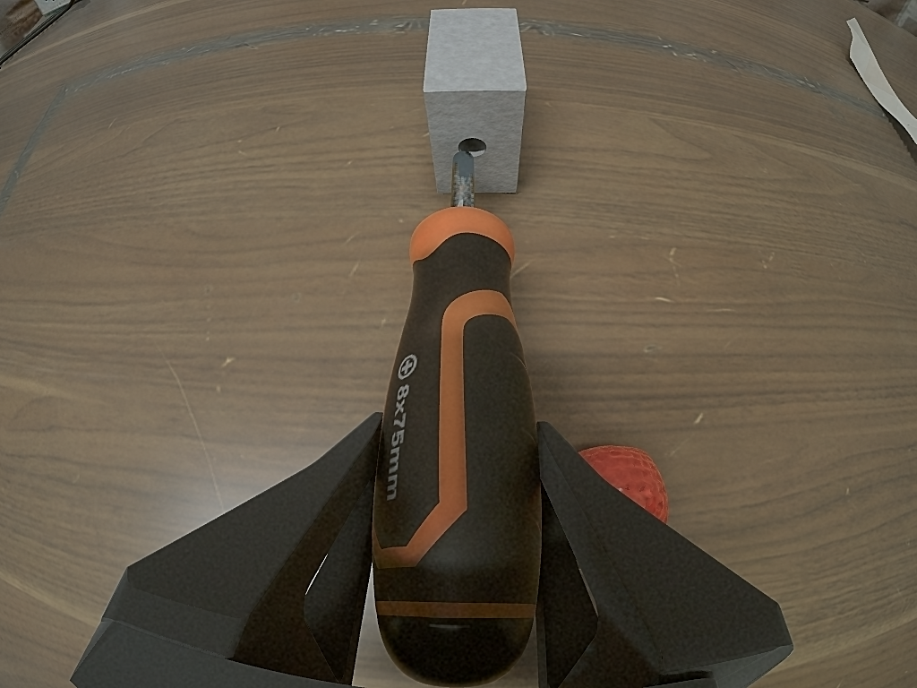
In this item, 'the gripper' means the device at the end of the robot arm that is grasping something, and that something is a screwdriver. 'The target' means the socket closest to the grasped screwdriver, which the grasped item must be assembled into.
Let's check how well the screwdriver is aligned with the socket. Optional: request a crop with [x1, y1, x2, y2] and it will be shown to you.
[400, 110, 510, 220]
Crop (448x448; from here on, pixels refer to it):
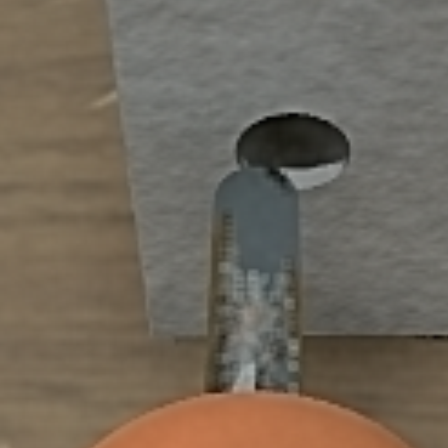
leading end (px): [256, 200]
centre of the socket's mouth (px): [292, 151]
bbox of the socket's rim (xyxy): [234, 113, 350, 188]
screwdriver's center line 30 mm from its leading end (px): [254, 391]
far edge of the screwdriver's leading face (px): [256, 235]
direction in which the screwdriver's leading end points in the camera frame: [0.01, -0.82, 0.57]
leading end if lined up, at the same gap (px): [293, 199]
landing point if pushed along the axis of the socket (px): [257, 152]

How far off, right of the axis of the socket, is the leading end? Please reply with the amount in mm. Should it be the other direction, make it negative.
-3.5

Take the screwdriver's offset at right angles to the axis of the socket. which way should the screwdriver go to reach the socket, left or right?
right

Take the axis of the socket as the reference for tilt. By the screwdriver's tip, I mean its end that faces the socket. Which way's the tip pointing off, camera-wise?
Away from the camera.

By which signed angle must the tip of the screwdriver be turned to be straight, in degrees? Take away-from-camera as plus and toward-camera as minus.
-16°
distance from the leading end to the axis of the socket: 3.5 mm
